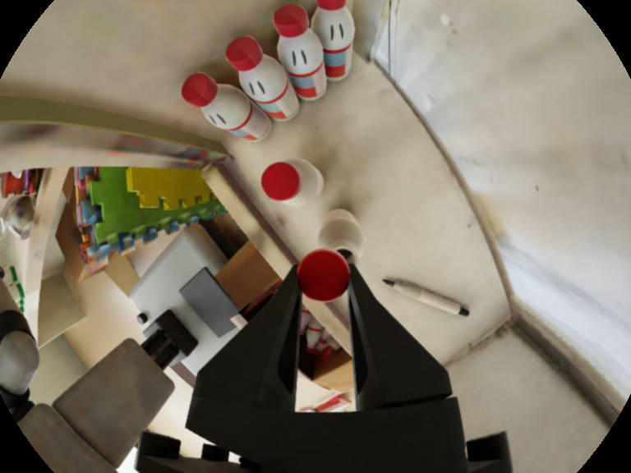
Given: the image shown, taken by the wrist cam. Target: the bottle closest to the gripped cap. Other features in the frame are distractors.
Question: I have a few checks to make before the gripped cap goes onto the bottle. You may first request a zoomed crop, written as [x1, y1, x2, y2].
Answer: [270, 220, 370, 320]
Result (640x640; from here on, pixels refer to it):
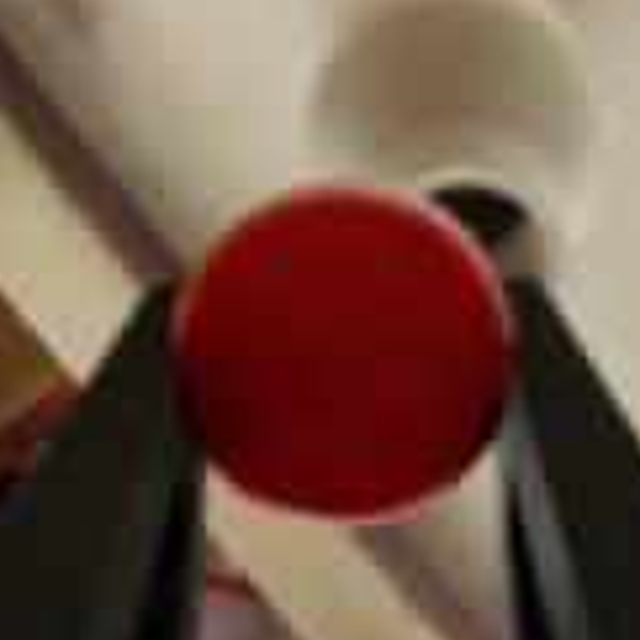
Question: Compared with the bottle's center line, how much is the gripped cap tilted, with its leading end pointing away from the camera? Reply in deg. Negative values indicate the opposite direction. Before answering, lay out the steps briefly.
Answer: Leading end at [345, 335]
10 mm back along its center line: [343, 354]
If it were straight, that would be at [338, 383]
The difference has a component of 27.7 px nearer to the camera
At about 12.65 px/mm, that's 27.7 / 12.65 = 2.2 mm
Its back end leans asin(2.2 / 10) = 13° that way, so its leading end points further from the camera
Answer: +13
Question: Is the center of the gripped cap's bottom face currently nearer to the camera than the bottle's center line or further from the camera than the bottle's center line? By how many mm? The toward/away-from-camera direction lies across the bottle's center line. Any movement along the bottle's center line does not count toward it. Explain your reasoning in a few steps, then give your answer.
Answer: Leading end at [345, 335], bottle at [465, 267]
Gap along the axis ≈ 33.1 mm
Pushed straight on, it lands at [362, 218]
Its miss has a component of 46.9 px nearer to the camera
Scale that way ≈ 9.55 px/mm
Offset = 46.9 / 9.55 = 4.9 mm
Answer: nearer, 4.9 mm
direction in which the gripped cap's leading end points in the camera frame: [0.05, 0.01, 1.00]
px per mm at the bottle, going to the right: 10.0
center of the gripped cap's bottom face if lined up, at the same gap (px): [474, 395]
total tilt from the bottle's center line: 13°
